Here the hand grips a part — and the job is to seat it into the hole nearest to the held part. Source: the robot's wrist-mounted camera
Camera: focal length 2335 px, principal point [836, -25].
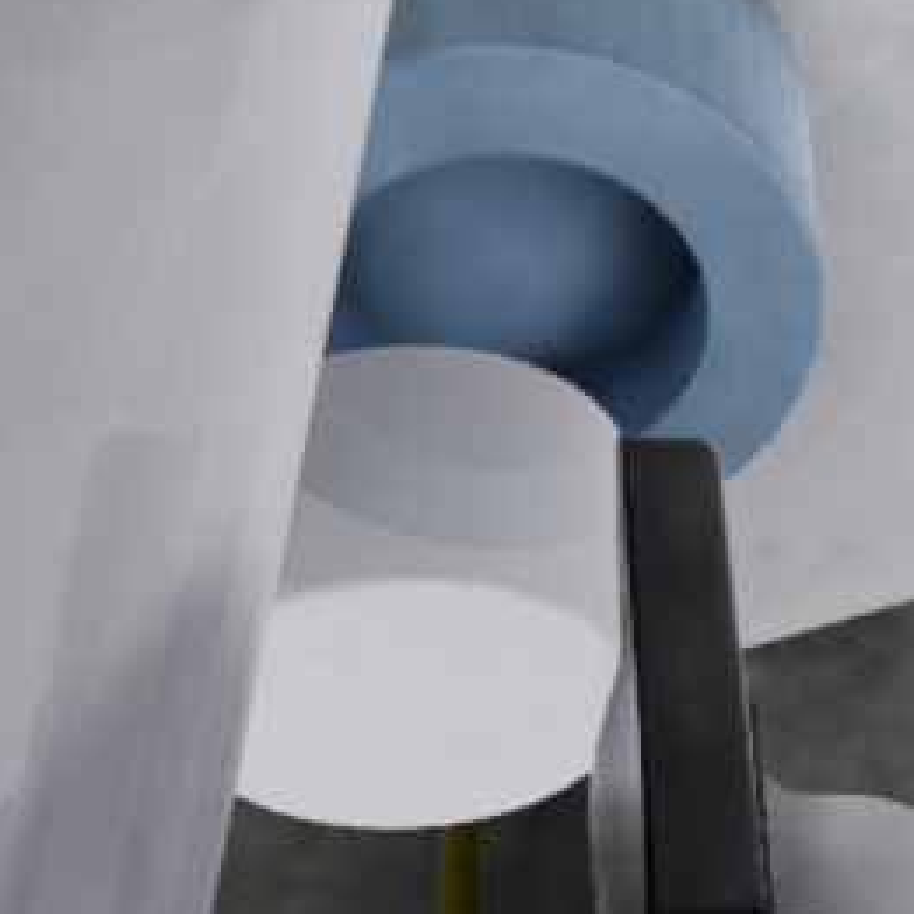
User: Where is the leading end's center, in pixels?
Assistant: [414, 482]

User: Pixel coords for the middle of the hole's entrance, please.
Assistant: [508, 318]

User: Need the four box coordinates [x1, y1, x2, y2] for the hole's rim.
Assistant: [304, 153, 708, 470]

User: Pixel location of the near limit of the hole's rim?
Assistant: [528, 153]

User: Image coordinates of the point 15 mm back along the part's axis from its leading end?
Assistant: [406, 677]

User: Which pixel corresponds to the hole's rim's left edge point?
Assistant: [303, 300]

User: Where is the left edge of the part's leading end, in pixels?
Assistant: [191, 477]

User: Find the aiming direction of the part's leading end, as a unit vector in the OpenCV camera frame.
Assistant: [-0.10, -0.67, 0.73]

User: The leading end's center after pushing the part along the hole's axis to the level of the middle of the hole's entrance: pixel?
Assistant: [437, 309]

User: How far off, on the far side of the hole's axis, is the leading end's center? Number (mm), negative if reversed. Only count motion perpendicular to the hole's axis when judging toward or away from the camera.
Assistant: -0.2

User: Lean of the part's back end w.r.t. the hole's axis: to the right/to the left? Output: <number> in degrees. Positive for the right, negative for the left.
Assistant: 4

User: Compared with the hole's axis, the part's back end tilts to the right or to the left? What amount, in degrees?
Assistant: Right, 4 degrees

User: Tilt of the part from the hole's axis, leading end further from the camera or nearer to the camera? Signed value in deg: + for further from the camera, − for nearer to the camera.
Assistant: -12

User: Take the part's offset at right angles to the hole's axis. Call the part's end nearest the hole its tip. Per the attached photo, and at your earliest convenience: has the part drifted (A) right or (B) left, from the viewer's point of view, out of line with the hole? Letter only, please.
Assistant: B

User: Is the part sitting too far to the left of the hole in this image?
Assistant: Yes
